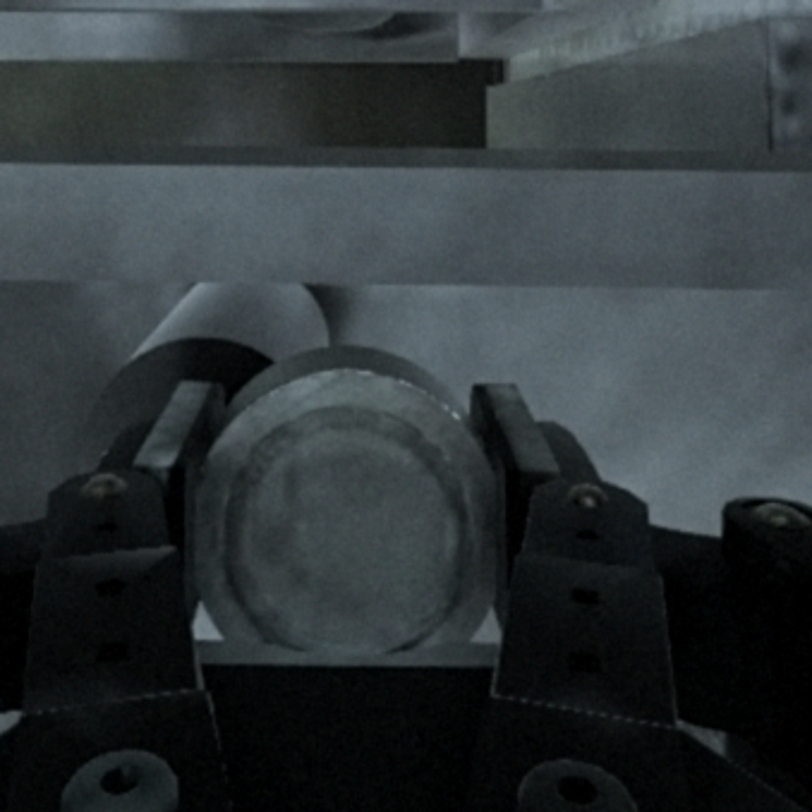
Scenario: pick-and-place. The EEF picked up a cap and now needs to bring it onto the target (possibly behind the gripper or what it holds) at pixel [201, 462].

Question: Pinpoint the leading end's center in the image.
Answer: (345, 492)

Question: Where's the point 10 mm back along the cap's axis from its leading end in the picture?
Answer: (346, 525)

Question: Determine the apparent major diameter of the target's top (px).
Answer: 256 px

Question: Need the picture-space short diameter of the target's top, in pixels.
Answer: 244 px

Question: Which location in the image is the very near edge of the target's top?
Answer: (227, 338)

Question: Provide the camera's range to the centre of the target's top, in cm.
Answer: 18.0 cm

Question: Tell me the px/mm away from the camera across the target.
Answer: 6.3

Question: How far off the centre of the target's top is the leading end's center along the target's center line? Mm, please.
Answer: 25.7 mm

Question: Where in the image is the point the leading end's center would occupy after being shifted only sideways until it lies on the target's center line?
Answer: (177, 523)

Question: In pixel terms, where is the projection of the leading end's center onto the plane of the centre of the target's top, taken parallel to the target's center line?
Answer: (344, 436)

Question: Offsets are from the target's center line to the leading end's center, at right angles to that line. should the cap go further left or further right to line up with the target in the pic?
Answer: further left

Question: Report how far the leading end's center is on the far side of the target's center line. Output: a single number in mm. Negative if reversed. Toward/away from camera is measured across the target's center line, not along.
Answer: -8.7

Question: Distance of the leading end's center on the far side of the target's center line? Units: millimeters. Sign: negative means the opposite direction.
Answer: -8.7

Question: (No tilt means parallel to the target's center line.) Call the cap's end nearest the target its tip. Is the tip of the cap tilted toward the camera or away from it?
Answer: toward
